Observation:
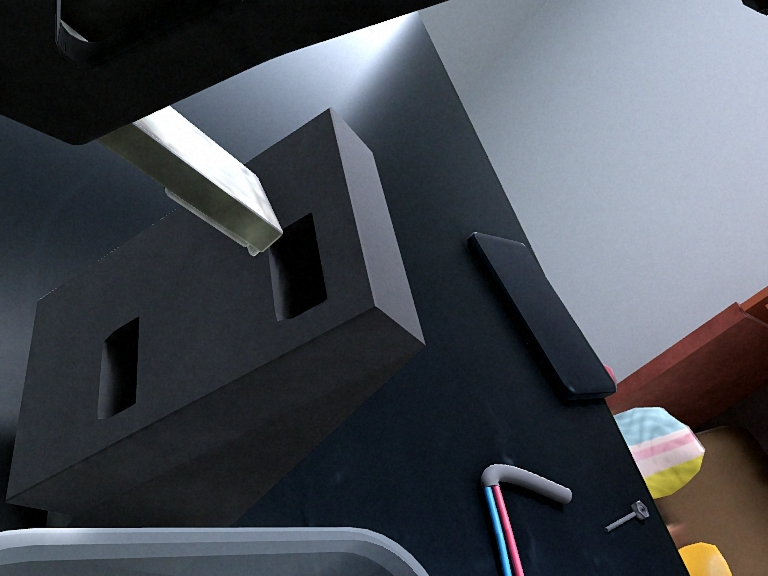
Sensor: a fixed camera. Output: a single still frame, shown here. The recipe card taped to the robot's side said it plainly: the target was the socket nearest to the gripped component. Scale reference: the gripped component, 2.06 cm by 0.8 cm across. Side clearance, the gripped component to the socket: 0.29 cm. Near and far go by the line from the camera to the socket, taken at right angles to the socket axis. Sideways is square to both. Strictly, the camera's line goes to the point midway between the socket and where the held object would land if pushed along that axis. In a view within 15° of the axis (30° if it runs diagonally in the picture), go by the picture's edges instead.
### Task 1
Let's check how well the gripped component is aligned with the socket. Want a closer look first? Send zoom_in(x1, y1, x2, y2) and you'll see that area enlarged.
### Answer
zoom_in(90, 30, 470, 410)
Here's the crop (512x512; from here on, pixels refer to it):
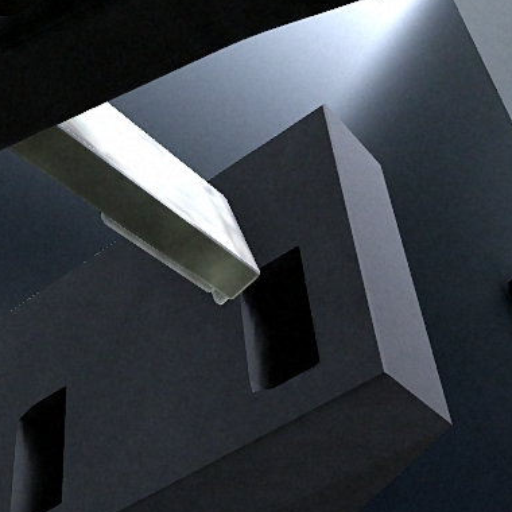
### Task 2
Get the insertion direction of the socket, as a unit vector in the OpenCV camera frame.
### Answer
[0.51, 0.43, 0.74]
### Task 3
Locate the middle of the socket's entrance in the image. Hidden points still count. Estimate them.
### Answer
(276, 319)
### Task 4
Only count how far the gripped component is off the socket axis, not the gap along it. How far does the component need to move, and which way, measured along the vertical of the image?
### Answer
3.6 mm toward the bottom
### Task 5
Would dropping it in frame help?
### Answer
Yes
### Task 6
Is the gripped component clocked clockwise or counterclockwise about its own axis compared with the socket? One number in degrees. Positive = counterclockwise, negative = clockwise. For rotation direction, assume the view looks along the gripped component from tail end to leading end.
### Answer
13.3
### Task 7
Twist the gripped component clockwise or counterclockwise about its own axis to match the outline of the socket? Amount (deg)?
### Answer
clockwise, 13.3 deg
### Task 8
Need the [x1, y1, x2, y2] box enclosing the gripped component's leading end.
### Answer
[189, 195, 262, 311]
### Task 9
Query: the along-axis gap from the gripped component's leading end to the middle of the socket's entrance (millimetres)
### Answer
20.7 mm
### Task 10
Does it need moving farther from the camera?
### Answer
Yes.
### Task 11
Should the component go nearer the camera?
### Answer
No
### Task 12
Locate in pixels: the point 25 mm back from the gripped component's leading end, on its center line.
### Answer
(91, 153)
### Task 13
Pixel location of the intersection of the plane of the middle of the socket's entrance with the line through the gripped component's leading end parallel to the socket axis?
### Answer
(306, 315)
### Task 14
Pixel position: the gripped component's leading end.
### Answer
(224, 251)
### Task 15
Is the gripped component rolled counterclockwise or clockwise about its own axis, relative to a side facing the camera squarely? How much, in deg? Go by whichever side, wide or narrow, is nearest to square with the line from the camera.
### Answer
clockwise, 19.0 deg
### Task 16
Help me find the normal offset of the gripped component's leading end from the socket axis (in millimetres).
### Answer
6.5 mm
